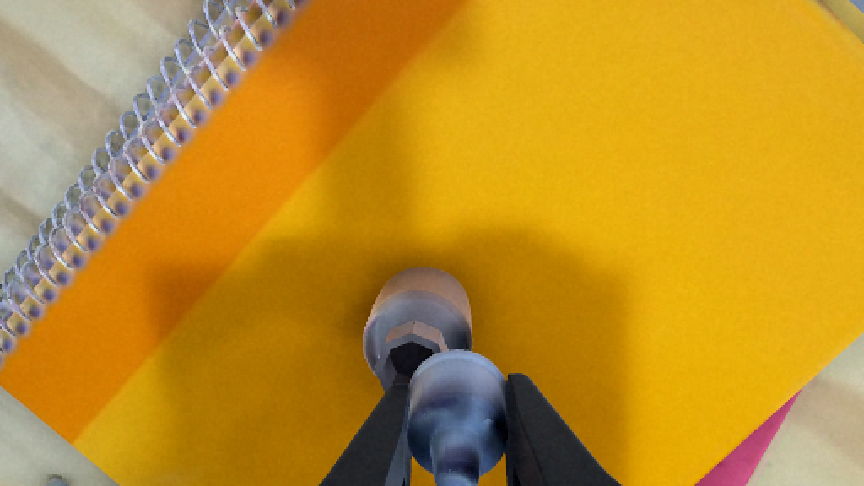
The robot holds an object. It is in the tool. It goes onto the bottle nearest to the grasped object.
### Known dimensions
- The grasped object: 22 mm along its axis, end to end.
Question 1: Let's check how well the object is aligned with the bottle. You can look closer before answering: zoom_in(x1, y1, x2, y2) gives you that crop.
zoom_in(300, 196, 590, 486)
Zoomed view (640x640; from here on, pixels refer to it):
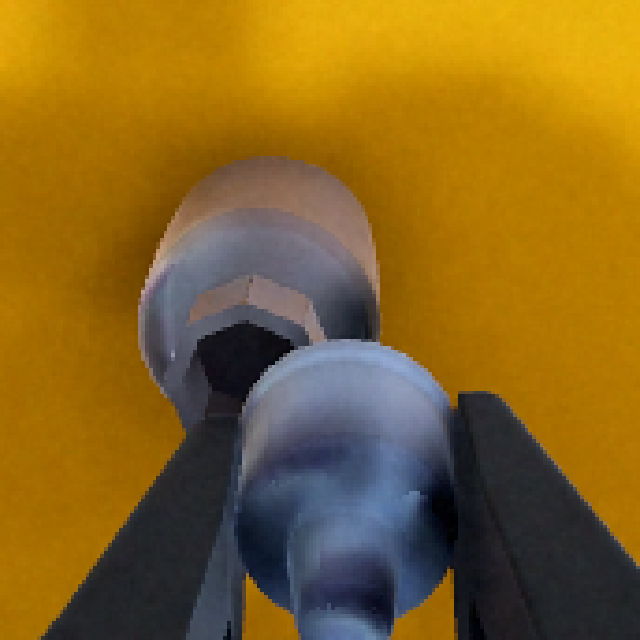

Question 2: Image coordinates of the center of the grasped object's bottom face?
(349,434)

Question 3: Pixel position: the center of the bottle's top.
(245,381)

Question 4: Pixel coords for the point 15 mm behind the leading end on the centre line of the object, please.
(347,561)

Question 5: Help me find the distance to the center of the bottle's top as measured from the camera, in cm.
11.8 cm

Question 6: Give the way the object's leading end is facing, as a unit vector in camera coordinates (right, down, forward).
[0.05, -0.35, 0.93]

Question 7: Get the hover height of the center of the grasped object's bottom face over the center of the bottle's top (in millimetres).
3.1

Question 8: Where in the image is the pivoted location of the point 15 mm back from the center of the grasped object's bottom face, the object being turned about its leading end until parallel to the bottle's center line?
(347,520)

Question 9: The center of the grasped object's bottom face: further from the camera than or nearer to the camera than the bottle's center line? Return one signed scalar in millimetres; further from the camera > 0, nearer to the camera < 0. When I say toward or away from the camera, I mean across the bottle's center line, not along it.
+2.0

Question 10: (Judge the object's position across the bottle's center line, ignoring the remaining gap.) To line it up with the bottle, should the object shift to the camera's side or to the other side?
the camera's side

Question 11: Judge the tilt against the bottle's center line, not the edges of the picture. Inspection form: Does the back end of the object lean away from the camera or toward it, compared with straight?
The back end leans 12° away from the camera.

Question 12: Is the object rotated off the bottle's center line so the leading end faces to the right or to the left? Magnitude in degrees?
1° left
